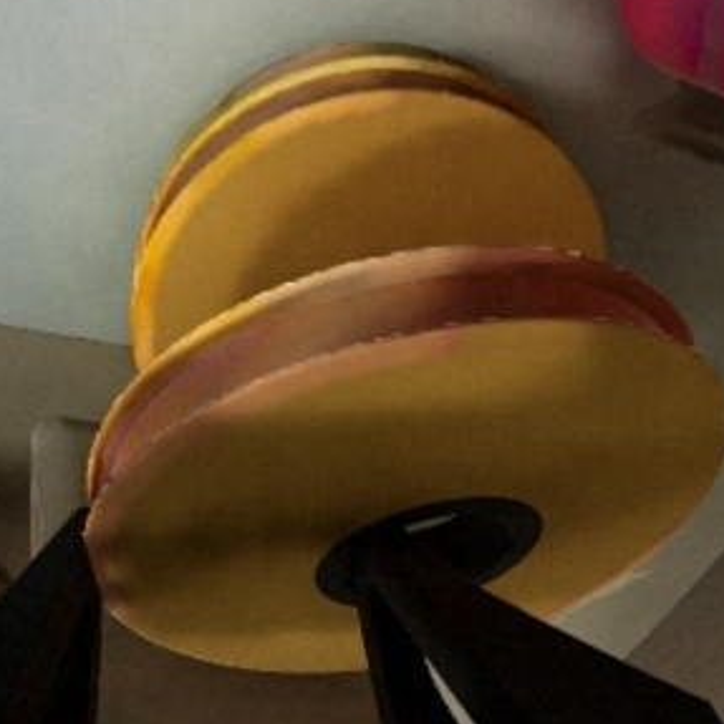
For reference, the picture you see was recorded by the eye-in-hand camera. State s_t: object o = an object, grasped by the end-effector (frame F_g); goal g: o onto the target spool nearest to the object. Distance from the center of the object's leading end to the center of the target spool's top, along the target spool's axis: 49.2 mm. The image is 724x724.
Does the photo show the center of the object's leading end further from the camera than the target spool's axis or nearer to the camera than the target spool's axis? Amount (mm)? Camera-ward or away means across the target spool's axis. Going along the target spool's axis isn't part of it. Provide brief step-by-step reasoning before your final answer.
Leading end at (413, 492), target spool at (384, 329)
Gap along the axis ≈ 49.2 mm
Pushed straight on, it lands at (360, 342)
Its miss has a component of 2.6 px further from the camera
Scale that way ≈ 3.18 px/mm
Offset = 2.6 / 3.18 = 0.8 mm
So: 0.8 mm further
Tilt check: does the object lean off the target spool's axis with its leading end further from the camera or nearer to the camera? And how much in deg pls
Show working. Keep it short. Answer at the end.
Leading end at (413, 492)
10 mm back along its center line: (425, 536)
If it were straight, that would be at (427, 531)
The difference has a component of 4.1 px further from the camera
At about 3.02 px/mm, that's 4.1 / 3.02 = 1.4 mm
Its rear end leans asin(1.4 / 10) = 8° that way, so its leading end points nearer to the camera
So: 8 deg nearer
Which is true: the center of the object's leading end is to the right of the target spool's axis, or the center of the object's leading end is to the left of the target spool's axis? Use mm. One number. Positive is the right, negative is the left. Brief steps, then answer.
Leading end at (413, 492), target spool at (384, 329)
Gap along the axis ≈ 49.2 mm
Pushed straight on, it lands at (360, 342)
Its miss has a component of 27.6 px to the left
Scale that way ≈ 4.1 px/mm
Offset = 27.6 / 4.1 = 6.7 mm
So: -6.7
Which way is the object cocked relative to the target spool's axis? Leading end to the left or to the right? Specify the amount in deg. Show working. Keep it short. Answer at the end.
Leading end at (413, 492)
10 mm back along its center line: (425, 536)
If it were straight, that would be at (427, 531)
The difference has a component of 3.5 px to the left
At about 5.45 px/mm, that's 3.5 / 5.45 = 0.6 mm
Its rear end leans asin(0.6 / 10) = 3° that way, so its leading end points to the right
So: 3 deg right
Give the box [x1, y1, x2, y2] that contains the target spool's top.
[133, 89, 606, 494]
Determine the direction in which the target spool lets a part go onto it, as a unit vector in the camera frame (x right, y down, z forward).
[-0.20, -0.48, 0.85]
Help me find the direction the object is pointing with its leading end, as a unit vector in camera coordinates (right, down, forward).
[-0.18, -0.61, 0.77]
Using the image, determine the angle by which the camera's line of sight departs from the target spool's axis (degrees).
39
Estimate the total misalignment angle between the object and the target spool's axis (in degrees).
9
